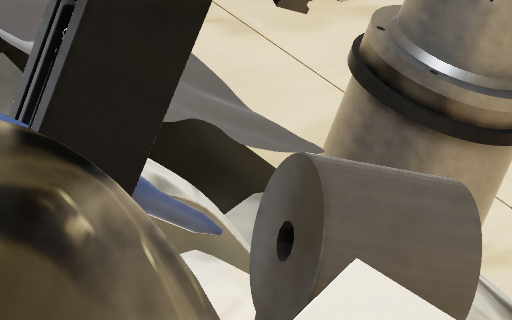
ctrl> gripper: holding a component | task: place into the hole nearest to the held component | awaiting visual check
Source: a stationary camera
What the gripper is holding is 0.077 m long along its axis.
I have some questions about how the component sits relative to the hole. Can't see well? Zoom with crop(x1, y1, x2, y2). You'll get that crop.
crop(160, 40, 440, 320)
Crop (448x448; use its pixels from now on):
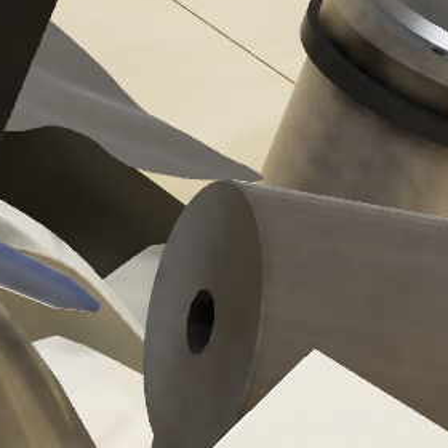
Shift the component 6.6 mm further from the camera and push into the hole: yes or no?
No. Swing the component's rear end 13 degrees toward the bottom of the picture and 7 degrees further from the camera, pivoting on its leading end. Then make that move, and slide it straight in.
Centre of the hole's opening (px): [200, 321]
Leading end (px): [96, 307]
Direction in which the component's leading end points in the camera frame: [0.80, 0.38, 0.46]
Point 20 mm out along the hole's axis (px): [91, 304]
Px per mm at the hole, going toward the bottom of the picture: 5.9
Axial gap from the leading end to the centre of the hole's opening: 21.6 mm
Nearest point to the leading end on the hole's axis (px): [83, 302]
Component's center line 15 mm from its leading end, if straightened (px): [12, 293]
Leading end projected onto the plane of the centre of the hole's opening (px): [215, 326]
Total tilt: 15 degrees
